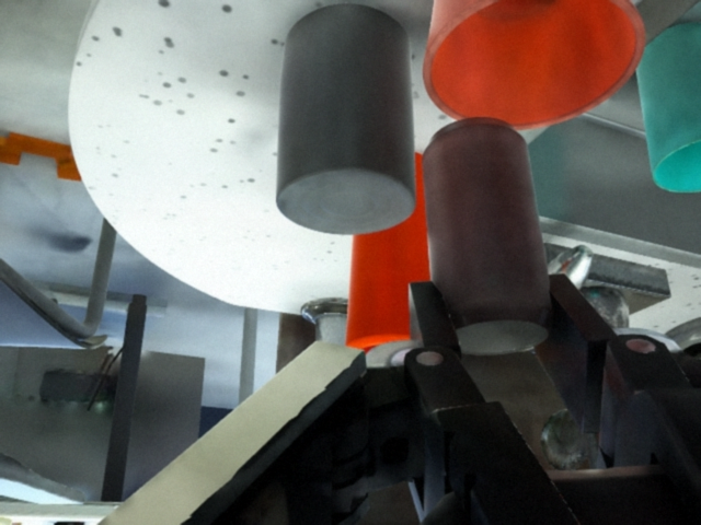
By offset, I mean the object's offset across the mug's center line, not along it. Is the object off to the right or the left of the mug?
It's off to the left.

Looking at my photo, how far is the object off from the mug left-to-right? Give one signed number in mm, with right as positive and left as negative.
-17.3 mm

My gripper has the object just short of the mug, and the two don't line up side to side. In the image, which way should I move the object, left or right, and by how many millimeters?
Right, 17.3 mm
